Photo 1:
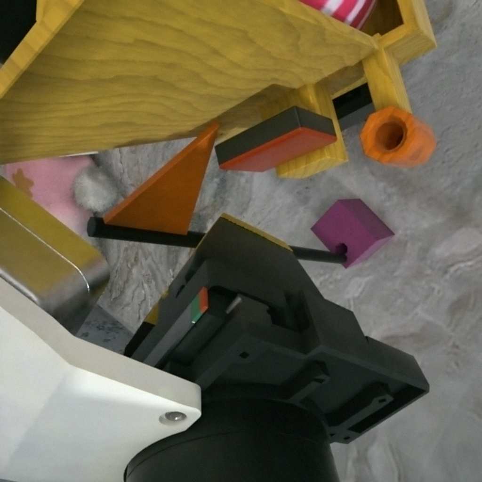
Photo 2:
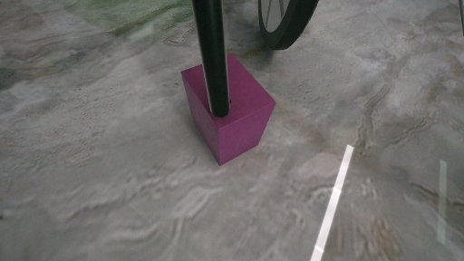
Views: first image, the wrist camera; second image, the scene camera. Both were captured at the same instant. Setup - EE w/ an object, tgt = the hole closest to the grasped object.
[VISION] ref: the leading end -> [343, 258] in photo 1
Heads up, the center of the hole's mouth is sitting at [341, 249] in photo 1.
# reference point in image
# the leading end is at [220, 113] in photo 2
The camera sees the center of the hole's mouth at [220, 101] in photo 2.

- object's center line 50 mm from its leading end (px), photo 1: [303, 253]
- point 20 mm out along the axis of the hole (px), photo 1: [330, 252]
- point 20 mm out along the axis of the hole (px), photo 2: [220, 67]
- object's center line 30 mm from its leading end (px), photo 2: [211, 42]
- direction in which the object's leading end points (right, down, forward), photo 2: [0.05, 0.68, 0.73]
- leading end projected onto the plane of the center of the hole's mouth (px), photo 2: [220, 114]
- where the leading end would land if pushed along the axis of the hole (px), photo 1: [343, 258]
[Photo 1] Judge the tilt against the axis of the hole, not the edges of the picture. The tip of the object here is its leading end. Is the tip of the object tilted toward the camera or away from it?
toward
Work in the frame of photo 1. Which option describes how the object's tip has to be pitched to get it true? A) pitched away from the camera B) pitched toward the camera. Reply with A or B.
A
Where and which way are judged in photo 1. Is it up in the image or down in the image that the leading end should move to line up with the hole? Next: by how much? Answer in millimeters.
up, 7.2 mm
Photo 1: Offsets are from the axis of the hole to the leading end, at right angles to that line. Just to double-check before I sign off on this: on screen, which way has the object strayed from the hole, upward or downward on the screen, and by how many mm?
Downward, 7.2 mm
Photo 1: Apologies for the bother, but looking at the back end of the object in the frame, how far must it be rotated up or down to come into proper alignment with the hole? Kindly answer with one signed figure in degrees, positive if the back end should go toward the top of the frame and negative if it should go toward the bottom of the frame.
-14°
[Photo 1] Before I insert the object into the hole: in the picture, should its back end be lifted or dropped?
Dropped
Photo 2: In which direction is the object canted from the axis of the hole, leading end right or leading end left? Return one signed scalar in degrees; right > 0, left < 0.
6
